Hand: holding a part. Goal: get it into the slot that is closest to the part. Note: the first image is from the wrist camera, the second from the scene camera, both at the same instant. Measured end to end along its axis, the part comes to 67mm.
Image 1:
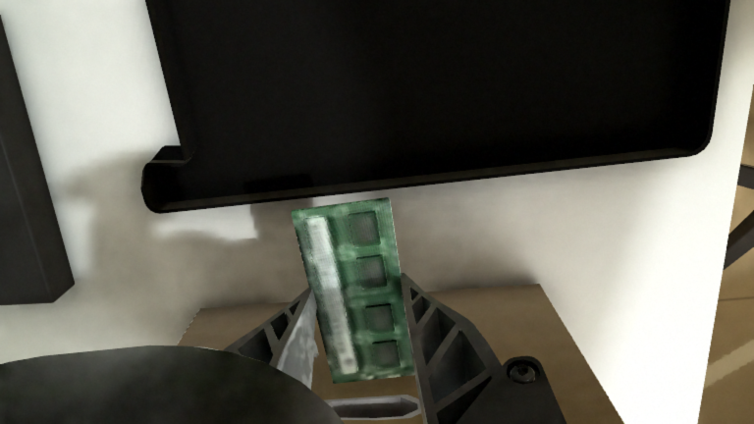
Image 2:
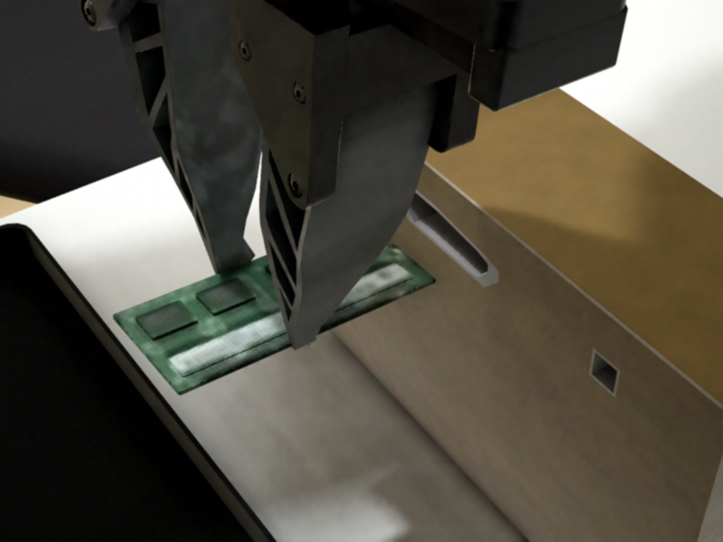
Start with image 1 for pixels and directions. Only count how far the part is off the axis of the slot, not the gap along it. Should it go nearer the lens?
Yes

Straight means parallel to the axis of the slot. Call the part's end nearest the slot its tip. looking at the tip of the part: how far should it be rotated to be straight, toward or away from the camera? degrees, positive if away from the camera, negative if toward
-5°

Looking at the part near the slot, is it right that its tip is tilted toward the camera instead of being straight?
No

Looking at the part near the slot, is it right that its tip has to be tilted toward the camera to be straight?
Yes

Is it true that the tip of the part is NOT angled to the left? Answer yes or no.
yes

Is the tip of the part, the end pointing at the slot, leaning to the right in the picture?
Yes

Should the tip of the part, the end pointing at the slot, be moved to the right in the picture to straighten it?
No

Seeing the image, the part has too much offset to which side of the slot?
The right

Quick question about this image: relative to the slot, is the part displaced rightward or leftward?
It's displaced rightward.
